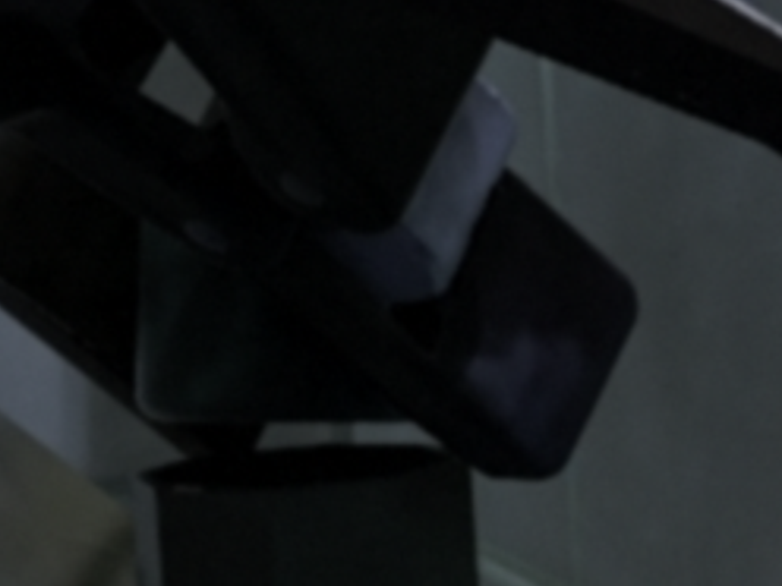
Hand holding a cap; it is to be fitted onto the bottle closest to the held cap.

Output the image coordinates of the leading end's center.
(332,422)
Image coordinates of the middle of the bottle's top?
(297,464)
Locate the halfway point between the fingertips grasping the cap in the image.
(419,396)
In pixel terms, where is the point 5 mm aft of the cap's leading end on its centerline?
(333,368)
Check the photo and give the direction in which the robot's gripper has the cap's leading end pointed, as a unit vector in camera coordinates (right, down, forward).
[-0.02, 1.00, -0.01]
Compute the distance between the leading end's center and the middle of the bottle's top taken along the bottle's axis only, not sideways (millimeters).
3
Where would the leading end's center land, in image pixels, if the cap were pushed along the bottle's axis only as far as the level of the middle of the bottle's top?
(334,456)
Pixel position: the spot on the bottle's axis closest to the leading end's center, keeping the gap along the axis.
(294,430)
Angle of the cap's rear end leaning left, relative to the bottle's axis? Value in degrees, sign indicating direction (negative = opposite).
-5
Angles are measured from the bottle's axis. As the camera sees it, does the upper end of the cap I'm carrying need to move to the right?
No
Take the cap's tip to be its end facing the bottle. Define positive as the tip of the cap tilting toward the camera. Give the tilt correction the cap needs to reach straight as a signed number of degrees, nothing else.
-6
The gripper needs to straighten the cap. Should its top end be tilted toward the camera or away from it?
toward
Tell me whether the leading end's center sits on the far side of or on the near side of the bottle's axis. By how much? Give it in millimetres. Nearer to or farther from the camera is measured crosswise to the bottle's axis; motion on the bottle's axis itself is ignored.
Hard to tell from this view: probably between 4 mm to the near side and 6 mm to the far side. I'd look again from closer, or from another side.
